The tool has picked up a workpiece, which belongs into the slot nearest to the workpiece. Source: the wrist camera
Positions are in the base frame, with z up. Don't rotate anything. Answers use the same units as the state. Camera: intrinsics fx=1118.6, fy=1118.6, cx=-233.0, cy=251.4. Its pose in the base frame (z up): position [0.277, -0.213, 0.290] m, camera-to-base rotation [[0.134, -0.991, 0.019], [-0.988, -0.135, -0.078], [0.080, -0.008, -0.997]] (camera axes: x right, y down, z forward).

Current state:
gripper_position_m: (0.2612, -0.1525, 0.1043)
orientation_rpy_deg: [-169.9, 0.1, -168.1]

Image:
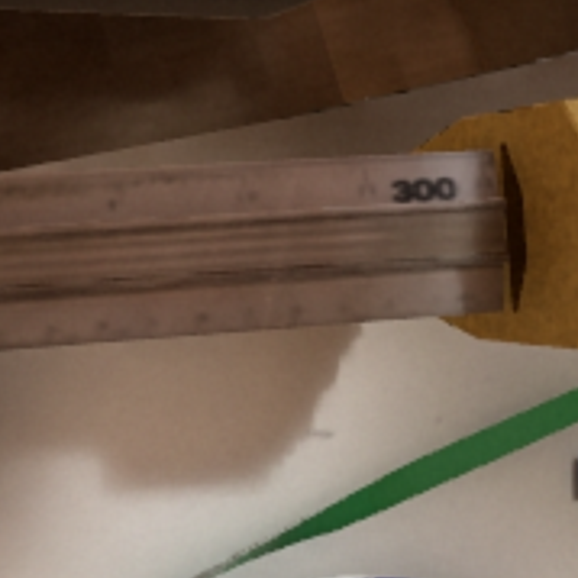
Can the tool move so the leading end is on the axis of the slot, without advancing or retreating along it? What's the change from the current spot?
(0.0004, 0.0001, -0.0004)

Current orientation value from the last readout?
[-169.9, 0.1, -168.1]

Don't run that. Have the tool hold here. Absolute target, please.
(0.2612, -0.1525, 0.1043)
